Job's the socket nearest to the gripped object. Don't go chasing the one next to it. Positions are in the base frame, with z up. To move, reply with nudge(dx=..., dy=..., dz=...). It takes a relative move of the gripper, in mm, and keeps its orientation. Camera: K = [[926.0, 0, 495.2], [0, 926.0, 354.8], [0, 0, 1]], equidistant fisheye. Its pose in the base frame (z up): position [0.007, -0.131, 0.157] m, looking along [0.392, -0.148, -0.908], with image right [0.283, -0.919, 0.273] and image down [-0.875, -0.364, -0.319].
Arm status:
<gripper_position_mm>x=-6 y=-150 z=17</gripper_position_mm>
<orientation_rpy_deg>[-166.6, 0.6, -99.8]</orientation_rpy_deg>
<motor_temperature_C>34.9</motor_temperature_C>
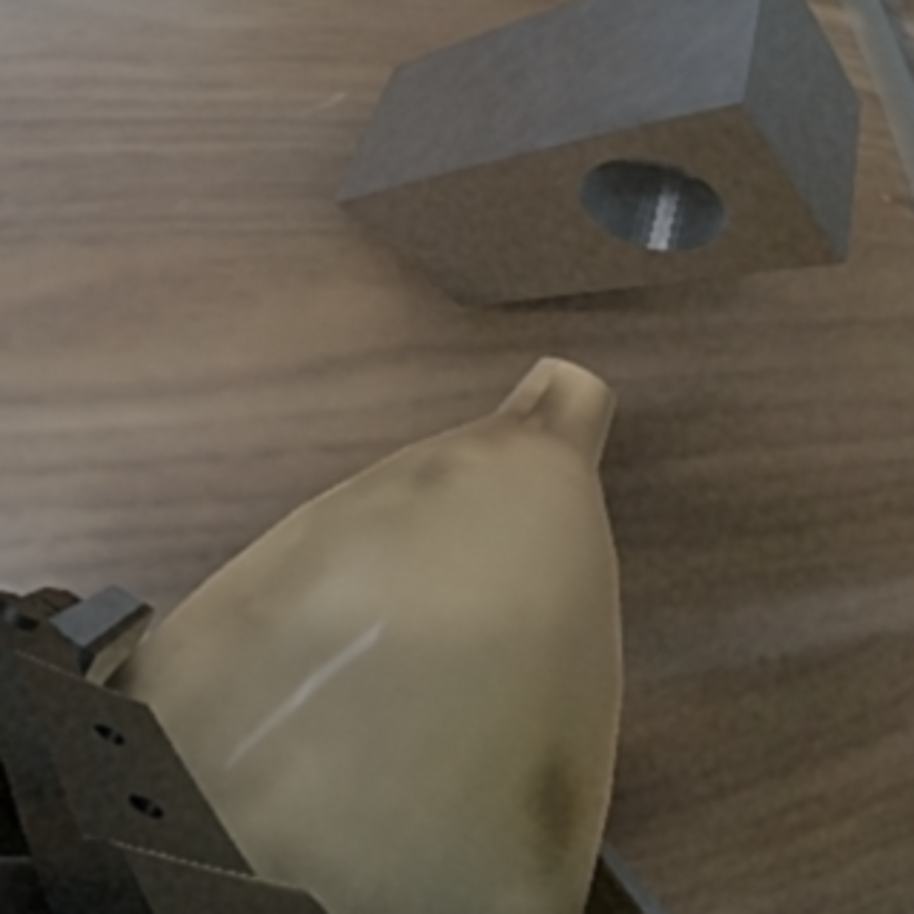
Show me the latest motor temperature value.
34.9 C
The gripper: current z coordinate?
17 mm
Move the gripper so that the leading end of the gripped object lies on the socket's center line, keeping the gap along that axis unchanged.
nudge(dx=0, dy=-4, dz=1)
